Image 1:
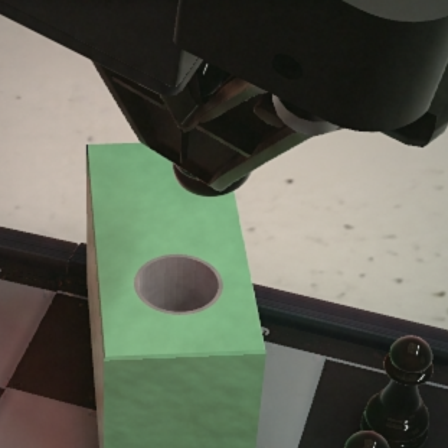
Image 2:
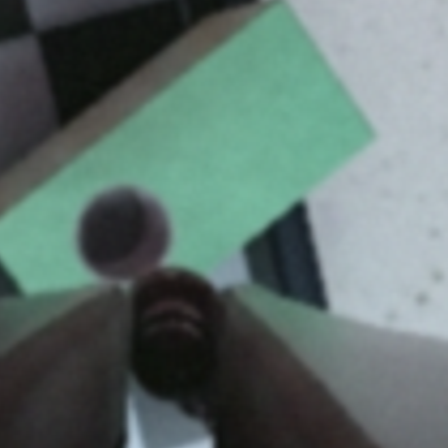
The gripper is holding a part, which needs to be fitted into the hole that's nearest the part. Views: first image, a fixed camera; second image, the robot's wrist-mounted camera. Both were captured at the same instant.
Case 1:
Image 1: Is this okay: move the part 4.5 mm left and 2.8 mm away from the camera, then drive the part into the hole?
Not yet. Tilt the part's rear end 9° right and 12° away from the camera, pivoting on its leading end. Then make that move, and push it straight in.
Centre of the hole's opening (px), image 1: (178, 283)
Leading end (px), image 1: (214, 166)
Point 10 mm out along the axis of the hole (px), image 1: (180, 237)
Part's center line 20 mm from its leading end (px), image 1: (197, 74)
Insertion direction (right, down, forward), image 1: [-0.02, 0.73, 0.68]
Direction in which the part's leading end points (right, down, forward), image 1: [0.15, 0.57, 0.80]
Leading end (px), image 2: (171, 318)
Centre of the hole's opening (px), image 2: (124, 235)
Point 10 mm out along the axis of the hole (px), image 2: (140, 247)
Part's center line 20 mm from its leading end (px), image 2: (172, 363)
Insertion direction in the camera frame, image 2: [-0.15, -0.08, 0.99]
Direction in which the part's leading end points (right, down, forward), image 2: [0.12, -0.04, 0.99]
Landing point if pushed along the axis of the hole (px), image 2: (122, 272)
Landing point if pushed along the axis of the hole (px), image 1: (205, 297)

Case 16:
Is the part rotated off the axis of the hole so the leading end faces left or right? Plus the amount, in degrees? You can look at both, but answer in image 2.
Right, 15°
